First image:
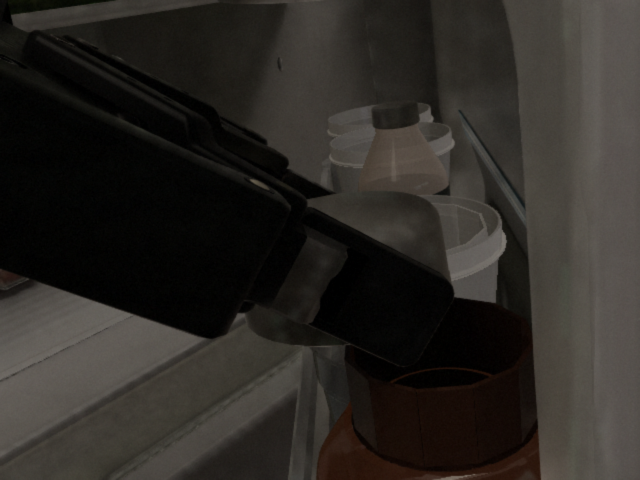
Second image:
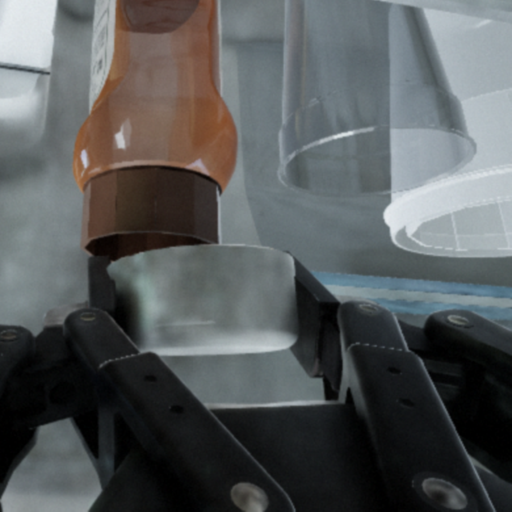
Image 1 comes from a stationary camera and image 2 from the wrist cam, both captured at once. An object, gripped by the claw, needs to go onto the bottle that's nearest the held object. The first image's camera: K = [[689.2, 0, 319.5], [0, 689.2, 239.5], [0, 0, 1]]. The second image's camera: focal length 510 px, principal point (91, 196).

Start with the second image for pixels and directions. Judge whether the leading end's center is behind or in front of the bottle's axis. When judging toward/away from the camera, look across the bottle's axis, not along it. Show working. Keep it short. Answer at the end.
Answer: The second image: leading end at (196, 266), bottle at (149, 251)
The first image: leading end at (348, 301), bottle at (436, 338)
Let g be the gap along the axis, d the offset away from the second image's camera, and s the offset to the right in the second image
s ≈ 14.7 mm
In the second image it looks 4.3 mm out along the axis: 0.97 g + 0.24 d - 0.01 s = 4.3
In the first image it looks -21.9 mm across the axis (right is positive): 0.92 d - 0.39 s = -21.9
Solving: g = 8.9 mm, d = -17.6 mm
=> In front

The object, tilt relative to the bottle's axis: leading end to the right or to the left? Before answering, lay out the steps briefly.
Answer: Leading end at (196, 266)
20 mm back along its center line: (202, 336)
If it were straight, that would be at (197, 336)
The difference has a component of 4.8 px to the right
At about 3.58 px/mm, that's 4.8 / 3.58 = 1.3 mm
Its rear end leans asin(1.3 / 20) = 4° that way, so its leading end points to the left
=> Left

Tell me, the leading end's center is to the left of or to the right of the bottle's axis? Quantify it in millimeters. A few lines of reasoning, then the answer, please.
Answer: Leading end at (196, 266), bottle at (149, 251)
Gap along the axis ≈ 8.9 mm
Pushed straight on, it lands at (196, 238)
Its miss has a component of 46.3 px to the right
Scale that way ≈ 3.14 px/mm
Offset = 46.3 / 3.14 = 14.7 mm
=> 14.7 mm right
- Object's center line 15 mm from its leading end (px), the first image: (340, 247)
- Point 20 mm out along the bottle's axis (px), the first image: (430, 265)
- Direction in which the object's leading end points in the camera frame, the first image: [0.15, 0.95, 0.28]
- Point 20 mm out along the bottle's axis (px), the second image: (148, 310)
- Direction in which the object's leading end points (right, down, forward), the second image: [-0.01, -0.94, 0.34]
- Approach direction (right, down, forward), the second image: [0.05, -0.94, 0.34]
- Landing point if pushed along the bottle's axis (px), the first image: (352, 331)

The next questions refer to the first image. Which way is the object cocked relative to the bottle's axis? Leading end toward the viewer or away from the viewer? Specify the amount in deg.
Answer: 4 degrees toward

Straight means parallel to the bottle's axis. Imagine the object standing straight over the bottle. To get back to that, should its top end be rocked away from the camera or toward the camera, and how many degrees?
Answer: Toward the camera, 4 degrees.
